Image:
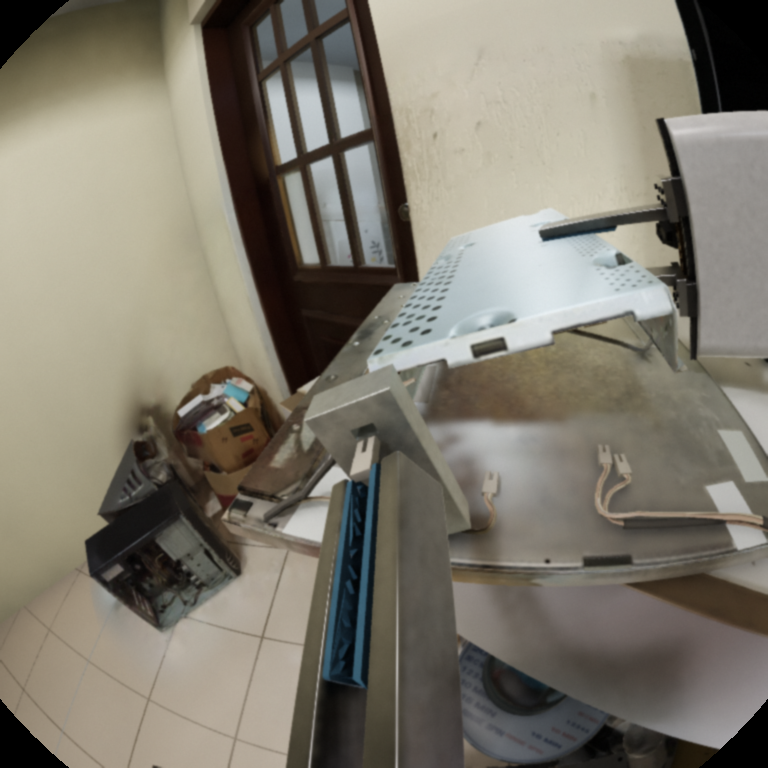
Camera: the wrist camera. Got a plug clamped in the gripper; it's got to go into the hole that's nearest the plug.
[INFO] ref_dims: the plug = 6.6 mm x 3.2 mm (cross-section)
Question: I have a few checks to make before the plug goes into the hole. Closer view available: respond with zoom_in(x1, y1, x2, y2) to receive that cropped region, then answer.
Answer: zoom_in(320, 380, 420, 480)
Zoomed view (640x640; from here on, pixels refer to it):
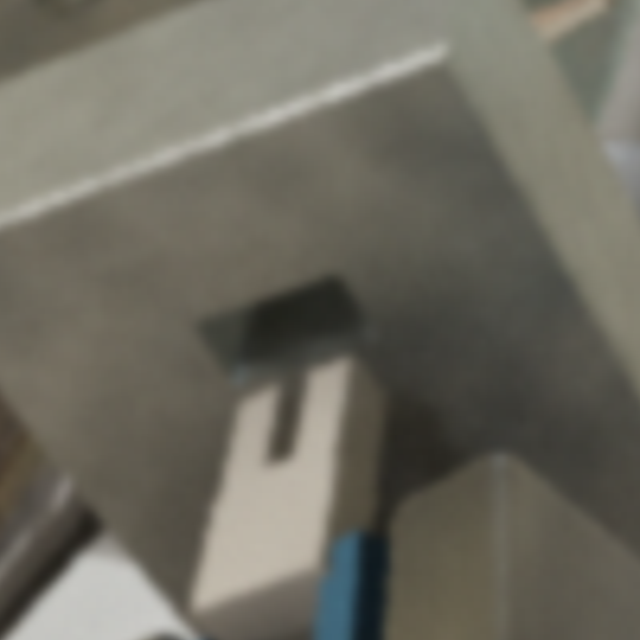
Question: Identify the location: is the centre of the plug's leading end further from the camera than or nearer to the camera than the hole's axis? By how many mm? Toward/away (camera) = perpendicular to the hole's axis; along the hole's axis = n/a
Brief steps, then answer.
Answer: Leading end at (313, 399), hole at (286, 331)
Gap along the axis ≈ 2.1 mm
Pushed straight in, it lands at (318, 368)
Its miss has a component of 31.1 px further from the camera
Scale that way ≈ 16.49 px/mm
Offset = 31.1 / 16.49 = 1.9 mm
Answer: Further, 1.9 mm
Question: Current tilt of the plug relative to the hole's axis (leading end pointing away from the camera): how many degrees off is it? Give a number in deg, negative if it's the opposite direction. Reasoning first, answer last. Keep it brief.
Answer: If it were straight, the plug would be seen about 43° from end-on
It's seen about 42° from end-on
Its back end leans 43 - 42 = 1° nearer to the camera, so its leading end points further from the camera
Answer: 1
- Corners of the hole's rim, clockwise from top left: (191, 324), (338, 273), (381, 339), (236, 387)
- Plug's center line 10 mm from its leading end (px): (284, 558)
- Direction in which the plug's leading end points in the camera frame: [0.09, -0.53, 0.85]
